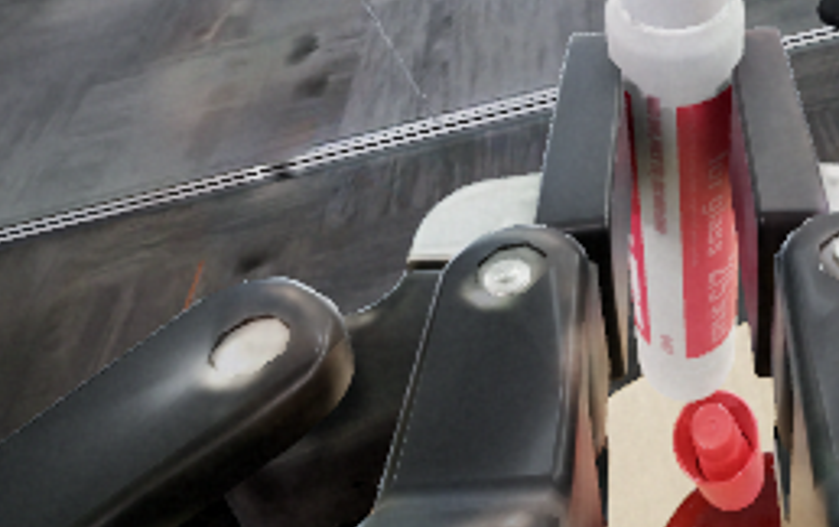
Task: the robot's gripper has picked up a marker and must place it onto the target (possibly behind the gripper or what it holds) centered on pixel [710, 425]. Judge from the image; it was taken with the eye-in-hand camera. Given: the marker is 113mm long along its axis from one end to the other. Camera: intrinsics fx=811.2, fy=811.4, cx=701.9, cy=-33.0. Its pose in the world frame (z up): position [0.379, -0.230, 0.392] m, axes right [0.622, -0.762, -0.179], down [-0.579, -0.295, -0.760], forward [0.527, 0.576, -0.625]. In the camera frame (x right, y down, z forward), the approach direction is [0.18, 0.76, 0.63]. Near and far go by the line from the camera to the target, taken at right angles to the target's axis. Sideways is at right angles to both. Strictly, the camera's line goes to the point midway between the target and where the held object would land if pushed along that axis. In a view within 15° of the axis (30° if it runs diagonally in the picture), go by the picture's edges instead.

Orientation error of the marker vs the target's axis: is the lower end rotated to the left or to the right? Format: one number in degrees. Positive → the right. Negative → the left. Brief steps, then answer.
Lower end at [686, 353]
50 mm back along its center line: [681, 200]
If it were straight, that would be at [624, 202]
The difference has a component of 52.6 px to the right
At about 6.66 px/mm, that's 52.6 / 6.66 = 7.9 mm
Its top leans asin(7.9 / 50) = 9° that way, so its lower end points to the left
Answer: -9

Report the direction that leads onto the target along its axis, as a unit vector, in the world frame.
[0.00, 0.00, -1.00]

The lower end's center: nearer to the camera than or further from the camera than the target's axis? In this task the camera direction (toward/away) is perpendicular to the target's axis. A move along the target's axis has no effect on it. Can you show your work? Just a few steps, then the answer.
Lower end at [686, 353], target at [710, 425]
Gap along the axis ≈ 25.5 mm
Pushed straight on, it lands at [710, 409]
Its miss has a component of 13.9 px further from the camera
Scale that way ≈ 4.91 px/mm
Offset = 13.9 / 4.91 = 2.8 mm
Answer: further

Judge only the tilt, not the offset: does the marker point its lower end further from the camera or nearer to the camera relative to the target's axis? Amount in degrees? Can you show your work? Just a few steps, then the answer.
Lower end at [686, 353]
50 mm back along its center line: [681, 200]
If it were straight, that would be at [624, 202]
The difference has a component of 19.4 px nearer to the camera
At about 5.4 px/mm, that's 19.4 / 5.4 = 3.6 mm
Its top leans asin(3.6 / 50) = 4° that way, so its lower end points further from the camera
Answer: further, 4 deg

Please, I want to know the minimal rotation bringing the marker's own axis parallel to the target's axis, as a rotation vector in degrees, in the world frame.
[-8, -6, 0]

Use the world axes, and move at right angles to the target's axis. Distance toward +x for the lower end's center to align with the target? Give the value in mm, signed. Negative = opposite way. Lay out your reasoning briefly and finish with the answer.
Move to the right ≈ -1.0 mm, along [0.89, -0.46, 0.00]
Move further from the camera ≈ -2.8 mm, along [0.46, 0.89, 0.00]
x: -1.0 × 0.89 + -2.8 × 0.46 = -2.2 mm
Answer: -2.2

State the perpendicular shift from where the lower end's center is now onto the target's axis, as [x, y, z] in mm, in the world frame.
[-2.2, -2.0, 0.0]

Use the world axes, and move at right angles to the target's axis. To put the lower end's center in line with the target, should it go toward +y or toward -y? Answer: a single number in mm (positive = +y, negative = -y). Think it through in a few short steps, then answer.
Move to the right ≈ -1.0 mm, along [0.89, -0.46, 0.00]
Move further from the camera ≈ -2.8 mm, along [0.46, 0.89, 0.00]
y: -1.0 × -0.46 + -2.8 × 0.89 = -2.0 mm
Answer: -2.0

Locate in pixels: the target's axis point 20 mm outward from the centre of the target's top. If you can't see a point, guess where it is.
[693, 382]

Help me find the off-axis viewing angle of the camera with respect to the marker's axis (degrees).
25 deg

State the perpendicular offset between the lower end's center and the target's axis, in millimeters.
3.0 mm
